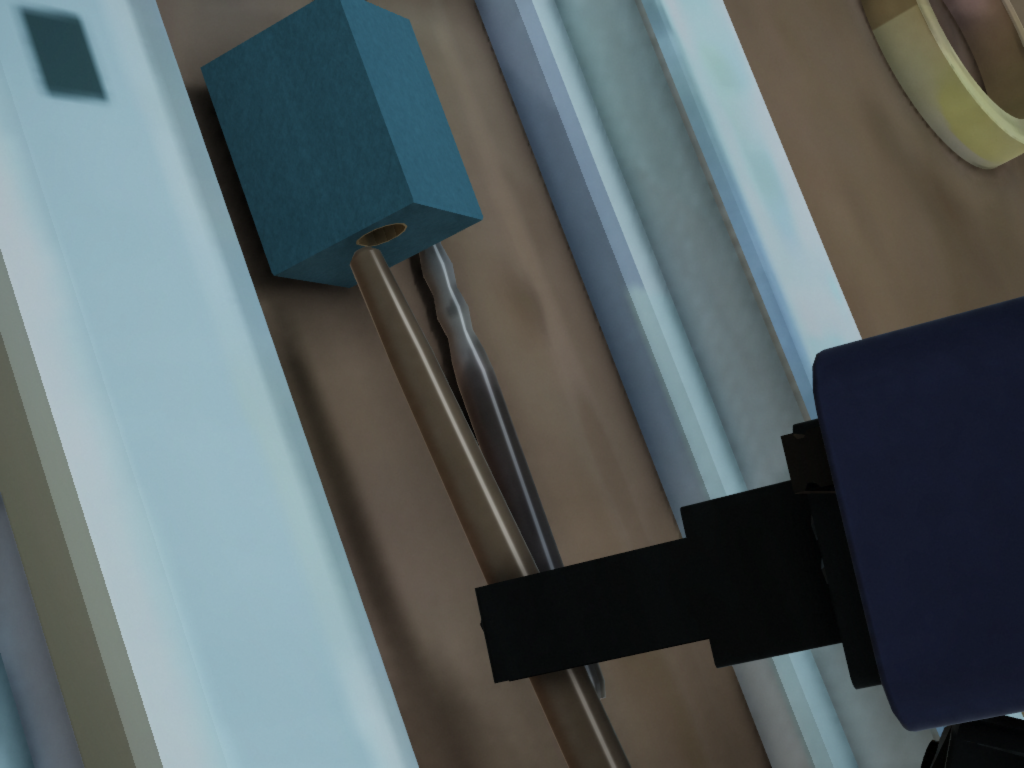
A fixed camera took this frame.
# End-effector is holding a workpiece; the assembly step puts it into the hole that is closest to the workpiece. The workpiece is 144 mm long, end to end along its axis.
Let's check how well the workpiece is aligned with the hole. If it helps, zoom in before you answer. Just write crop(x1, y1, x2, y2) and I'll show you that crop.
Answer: crop(200, 180, 480, 460)
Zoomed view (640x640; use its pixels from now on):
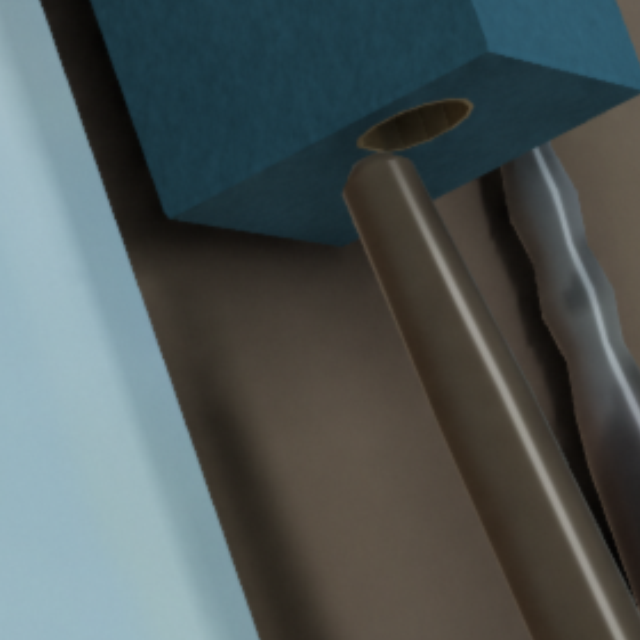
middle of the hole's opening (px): [415, 126]
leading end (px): [369, 161]
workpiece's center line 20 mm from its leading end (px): [475, 391]
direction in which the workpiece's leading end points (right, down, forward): [-0.42, -0.88, 0.23]
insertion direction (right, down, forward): [-0.34, -0.92, 0.20]
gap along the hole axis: 4.0 mm
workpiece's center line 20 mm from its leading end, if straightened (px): [455, 401]

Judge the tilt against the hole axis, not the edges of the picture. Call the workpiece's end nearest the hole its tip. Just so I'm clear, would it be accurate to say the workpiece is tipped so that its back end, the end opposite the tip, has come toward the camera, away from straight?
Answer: Yes

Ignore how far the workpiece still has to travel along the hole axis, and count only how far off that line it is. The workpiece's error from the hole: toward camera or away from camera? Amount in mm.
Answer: Toward camera, 8.7 mm.

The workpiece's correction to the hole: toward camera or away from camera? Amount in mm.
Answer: Away from camera, 8.7 mm.

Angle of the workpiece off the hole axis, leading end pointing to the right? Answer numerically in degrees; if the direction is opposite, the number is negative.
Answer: -5
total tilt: 5°
